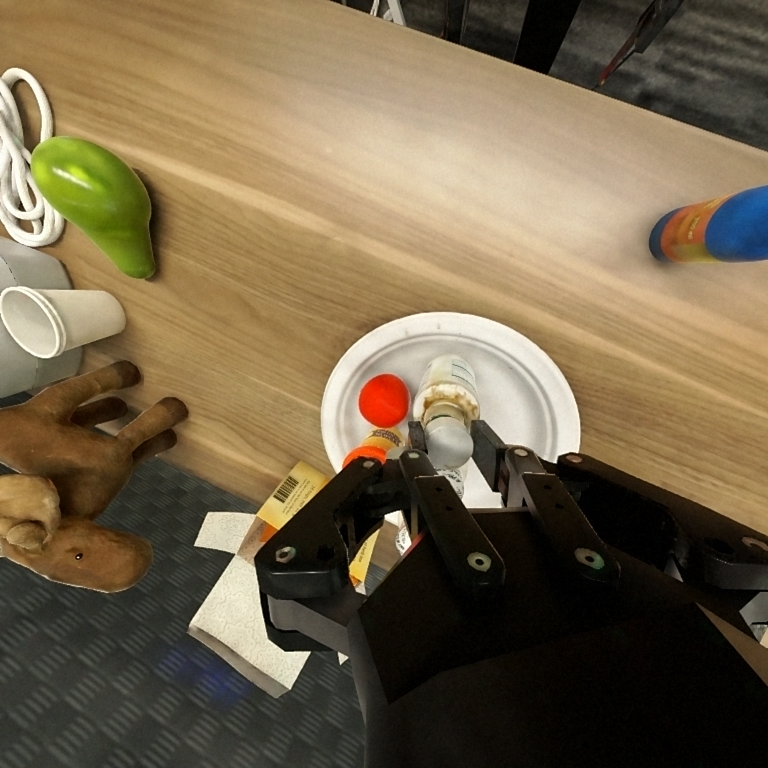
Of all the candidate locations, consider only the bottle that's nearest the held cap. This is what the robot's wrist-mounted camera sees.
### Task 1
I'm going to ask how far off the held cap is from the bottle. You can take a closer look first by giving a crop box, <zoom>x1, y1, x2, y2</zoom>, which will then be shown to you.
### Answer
<zoom>380, 370, 480, 470</zoom>
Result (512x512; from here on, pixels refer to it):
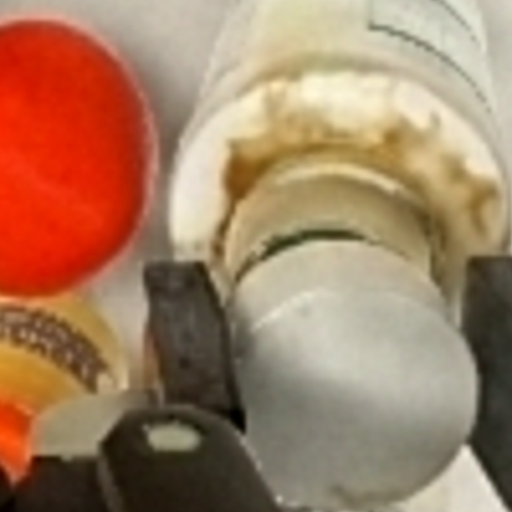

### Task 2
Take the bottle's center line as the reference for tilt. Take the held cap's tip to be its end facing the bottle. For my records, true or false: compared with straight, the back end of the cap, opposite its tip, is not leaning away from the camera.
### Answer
True

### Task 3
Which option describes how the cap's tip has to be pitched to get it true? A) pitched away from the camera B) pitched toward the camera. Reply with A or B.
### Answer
B

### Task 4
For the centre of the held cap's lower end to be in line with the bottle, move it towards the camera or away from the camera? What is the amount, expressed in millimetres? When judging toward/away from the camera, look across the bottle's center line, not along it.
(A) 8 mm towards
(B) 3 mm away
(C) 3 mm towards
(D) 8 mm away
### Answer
C

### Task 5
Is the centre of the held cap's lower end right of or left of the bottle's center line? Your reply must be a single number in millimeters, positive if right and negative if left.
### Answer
1

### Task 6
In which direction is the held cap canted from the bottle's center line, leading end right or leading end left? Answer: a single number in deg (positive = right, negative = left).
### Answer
-14.2

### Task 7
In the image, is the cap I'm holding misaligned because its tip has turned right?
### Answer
No
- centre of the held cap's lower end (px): (330, 354)
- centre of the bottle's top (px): (328, 305)
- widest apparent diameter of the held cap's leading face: 249 px
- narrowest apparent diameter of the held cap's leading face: 223 px
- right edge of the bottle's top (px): (427, 318)
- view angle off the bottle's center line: 29.3°
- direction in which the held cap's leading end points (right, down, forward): [-0.02, -0.27, 0.96]
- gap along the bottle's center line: 5 mm
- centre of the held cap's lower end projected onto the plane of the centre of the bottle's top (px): (332, 329)
